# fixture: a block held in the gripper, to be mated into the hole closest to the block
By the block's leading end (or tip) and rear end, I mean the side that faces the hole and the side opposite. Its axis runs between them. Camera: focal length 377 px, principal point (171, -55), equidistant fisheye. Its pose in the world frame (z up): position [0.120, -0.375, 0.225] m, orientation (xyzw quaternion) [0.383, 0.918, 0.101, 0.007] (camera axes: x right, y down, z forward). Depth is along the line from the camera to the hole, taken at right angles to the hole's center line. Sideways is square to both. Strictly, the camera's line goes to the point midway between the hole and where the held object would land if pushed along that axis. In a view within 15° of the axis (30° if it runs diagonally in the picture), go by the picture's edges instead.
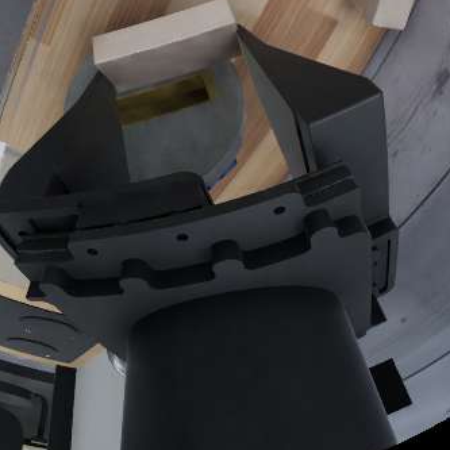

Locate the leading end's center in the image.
(176, 63)
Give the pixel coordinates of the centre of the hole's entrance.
(148, 104)
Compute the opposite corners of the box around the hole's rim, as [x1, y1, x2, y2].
[91, 74, 209, 132]
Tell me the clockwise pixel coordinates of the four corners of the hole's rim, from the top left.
(91, 106), (201, 74), (209, 99), (95, 132)
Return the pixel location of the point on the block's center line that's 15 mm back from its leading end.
(168, 47)
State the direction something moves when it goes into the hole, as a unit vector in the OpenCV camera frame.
[0.22, 0.67, 0.71]
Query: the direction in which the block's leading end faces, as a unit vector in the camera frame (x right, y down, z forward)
[0.23, 0.71, 0.67]
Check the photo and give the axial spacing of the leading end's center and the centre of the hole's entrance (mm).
20.4 mm
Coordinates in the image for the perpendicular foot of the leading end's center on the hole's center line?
(135, 90)
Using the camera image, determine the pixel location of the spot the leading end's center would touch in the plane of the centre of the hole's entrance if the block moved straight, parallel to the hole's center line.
(185, 80)
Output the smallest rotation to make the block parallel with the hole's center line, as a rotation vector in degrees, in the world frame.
[-3, 2, 0]
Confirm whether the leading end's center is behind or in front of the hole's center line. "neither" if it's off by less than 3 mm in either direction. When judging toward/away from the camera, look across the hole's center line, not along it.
neither
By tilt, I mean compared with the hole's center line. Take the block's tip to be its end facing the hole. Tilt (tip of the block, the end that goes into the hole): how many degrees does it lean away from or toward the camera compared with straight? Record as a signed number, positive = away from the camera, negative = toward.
-3.2°
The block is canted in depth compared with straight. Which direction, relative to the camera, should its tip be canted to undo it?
Away from the camera
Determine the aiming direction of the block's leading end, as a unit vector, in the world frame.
[0.39, 0.77, -0.50]
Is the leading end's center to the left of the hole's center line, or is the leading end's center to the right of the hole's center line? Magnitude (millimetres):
right, 22.5 mm
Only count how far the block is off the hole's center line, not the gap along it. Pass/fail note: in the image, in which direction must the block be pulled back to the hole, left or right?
Left
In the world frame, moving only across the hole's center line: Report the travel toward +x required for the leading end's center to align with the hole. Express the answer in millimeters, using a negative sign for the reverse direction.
20.8
